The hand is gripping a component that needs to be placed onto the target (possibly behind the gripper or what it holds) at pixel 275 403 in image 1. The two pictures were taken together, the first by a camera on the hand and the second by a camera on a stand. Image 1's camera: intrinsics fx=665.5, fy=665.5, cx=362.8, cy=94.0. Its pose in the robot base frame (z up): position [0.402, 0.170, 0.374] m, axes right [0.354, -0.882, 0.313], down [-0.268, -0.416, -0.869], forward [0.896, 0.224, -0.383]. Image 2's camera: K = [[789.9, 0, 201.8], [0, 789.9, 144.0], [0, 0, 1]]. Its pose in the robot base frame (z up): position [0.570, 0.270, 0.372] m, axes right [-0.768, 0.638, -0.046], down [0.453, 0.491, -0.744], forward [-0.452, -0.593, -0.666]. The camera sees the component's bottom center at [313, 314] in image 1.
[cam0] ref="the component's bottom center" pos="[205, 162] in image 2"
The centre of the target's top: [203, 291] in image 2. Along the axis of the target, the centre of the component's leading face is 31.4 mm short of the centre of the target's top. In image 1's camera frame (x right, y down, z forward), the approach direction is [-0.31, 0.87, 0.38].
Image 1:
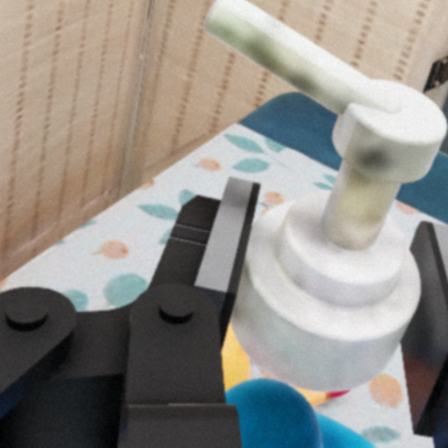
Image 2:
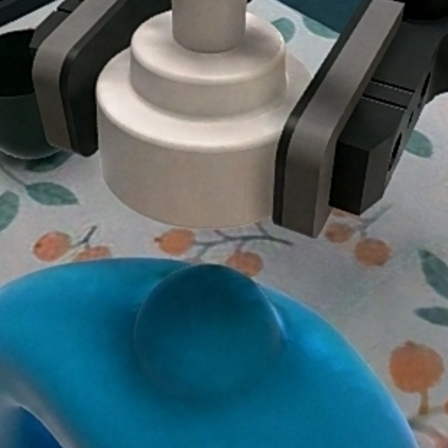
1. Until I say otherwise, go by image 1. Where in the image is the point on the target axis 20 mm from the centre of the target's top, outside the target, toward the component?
[299, 340]
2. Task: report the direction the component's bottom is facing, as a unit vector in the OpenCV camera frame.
[-0.31, 0.82, 0.49]
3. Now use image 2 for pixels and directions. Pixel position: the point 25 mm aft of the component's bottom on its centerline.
[208, 33]
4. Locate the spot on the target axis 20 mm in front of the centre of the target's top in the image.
[198, 222]
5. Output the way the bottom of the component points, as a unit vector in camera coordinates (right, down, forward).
[-0.01, 0.81, 0.59]
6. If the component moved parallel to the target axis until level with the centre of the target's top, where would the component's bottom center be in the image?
[212, 277]
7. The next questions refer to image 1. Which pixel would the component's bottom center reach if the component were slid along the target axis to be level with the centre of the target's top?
[274, 418]
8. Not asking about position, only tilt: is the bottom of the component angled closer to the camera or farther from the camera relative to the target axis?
Farther
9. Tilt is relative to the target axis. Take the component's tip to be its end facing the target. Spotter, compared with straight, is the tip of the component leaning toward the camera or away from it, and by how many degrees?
Away from the camera, 6.7°
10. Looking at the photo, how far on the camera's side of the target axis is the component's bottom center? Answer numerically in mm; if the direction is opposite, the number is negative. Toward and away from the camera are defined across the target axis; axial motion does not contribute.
3.9
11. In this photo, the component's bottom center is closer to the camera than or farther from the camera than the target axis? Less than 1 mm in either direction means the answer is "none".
Closer
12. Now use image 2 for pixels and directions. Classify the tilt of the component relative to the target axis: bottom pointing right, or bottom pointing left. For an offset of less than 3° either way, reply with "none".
Left
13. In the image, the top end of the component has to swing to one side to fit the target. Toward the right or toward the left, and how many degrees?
Toward the left, 3.7°
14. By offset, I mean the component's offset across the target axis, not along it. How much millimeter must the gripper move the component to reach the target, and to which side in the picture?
1.9 mm to the left
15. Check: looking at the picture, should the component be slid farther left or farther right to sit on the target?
Farther left
